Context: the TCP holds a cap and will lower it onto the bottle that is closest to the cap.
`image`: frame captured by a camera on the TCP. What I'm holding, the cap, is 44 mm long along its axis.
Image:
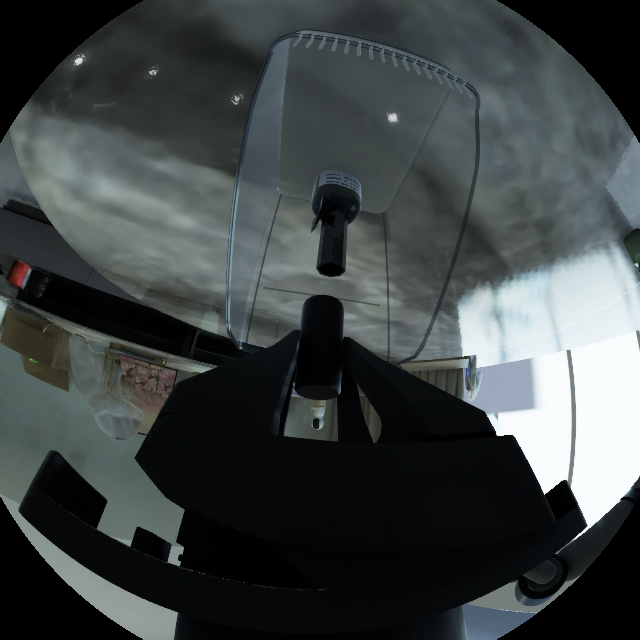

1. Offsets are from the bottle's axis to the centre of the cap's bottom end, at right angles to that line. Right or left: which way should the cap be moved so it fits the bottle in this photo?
right

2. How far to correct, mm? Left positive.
-2 mm

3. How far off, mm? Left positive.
2 mm

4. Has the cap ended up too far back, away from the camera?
No

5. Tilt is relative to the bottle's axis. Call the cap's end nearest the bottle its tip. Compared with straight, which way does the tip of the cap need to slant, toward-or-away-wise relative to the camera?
Toward the camera

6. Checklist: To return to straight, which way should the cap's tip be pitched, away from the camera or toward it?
The tip should be pitched 16.7° toward the camera.
